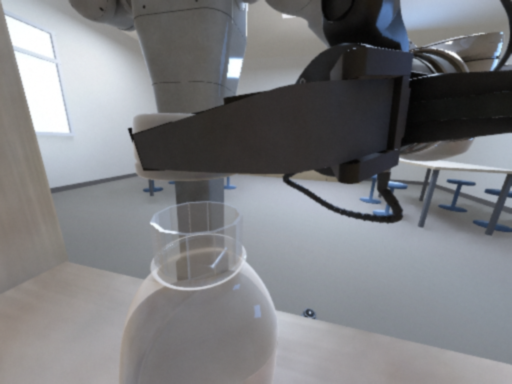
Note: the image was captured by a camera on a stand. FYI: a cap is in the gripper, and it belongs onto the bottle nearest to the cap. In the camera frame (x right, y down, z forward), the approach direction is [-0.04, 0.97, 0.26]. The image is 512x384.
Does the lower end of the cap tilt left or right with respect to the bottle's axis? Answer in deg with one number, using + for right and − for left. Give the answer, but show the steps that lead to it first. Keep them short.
Lower end at (193, 170)
10 mm back along its center line: (191, 146)
If it were straight, that would be at (192, 146)
The difference has a component of 0.6 px left
At about 2.58 px/mm, that's 0.6 / 2.58 = 0.2 mm
Its tail end leans asin(0.2 / 10) = 1° that way, so its lower end points right
=> 1

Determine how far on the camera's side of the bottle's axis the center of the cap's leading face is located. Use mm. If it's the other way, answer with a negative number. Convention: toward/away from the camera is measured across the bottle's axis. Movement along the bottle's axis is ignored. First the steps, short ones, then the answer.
Lower end at (193, 170), bottle at (199, 214)
Gap along the axis ≈ 16.6 mm
Pushed straight on, it lands at (195, 207)
Its miss has a component of 6.9 px away from the camera
Scale that way ≈ 0.82 px/mm
Offset = 6.9 / 0.82 = 8.4 mm
=> -8.4

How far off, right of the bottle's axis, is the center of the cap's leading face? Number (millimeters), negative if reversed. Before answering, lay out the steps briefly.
Lower end at (193, 170), bottle at (199, 214)
Gap along the axis ≈ 16.6 mm
Pushed straight on, it lands at (195, 207)
Its miss has a component of 4.2 px left
Scale that way ≈ 2.46 px/mm
Offset = 4.2 / 2.46 = 1.7 mm
=> -1.7
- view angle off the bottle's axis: 69 degrees
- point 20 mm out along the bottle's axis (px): (197, 165)
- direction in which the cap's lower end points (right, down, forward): [-0.02, 0.96, 0.27]
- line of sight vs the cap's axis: 81 degrees
